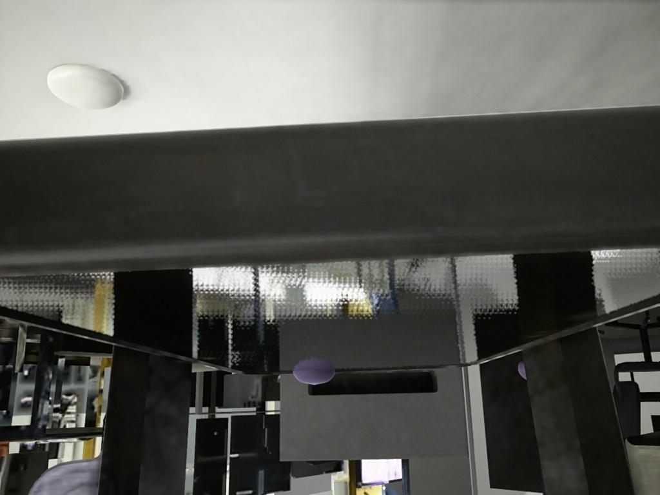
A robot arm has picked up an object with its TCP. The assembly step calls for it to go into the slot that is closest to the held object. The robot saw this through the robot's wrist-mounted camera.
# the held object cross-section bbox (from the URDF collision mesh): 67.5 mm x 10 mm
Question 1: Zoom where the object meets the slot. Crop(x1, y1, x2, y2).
crop(210, 110, 570, 470)
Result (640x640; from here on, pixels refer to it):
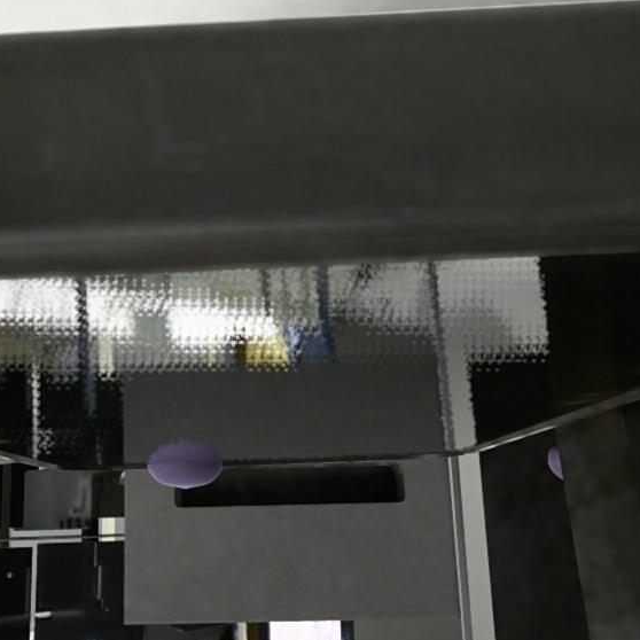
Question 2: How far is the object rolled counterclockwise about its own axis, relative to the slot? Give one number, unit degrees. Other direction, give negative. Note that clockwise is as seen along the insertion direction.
+1
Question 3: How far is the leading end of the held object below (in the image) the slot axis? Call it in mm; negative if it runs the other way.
-3.2
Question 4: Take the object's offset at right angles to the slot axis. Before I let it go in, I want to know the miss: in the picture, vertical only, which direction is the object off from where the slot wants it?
Up
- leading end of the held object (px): (257,436)
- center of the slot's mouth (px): (288,484)
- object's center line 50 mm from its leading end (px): (254,401)
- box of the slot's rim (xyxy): [174, 461, 405, 507]
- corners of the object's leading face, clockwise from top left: (85,413), (429,400), (434,459), (85,471)
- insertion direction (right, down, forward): [0.07, 0.26, 0.96]
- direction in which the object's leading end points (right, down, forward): [0.05, 0.27, 0.96]
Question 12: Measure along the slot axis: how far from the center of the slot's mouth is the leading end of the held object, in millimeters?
Unclear when looking along the axis: roughly 134 to 166 mm. A look from the side would settle it.
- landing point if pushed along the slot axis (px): (268,473)
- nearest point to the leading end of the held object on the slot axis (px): (293,455)
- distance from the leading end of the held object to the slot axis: 6.7 mm
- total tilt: 1 degree
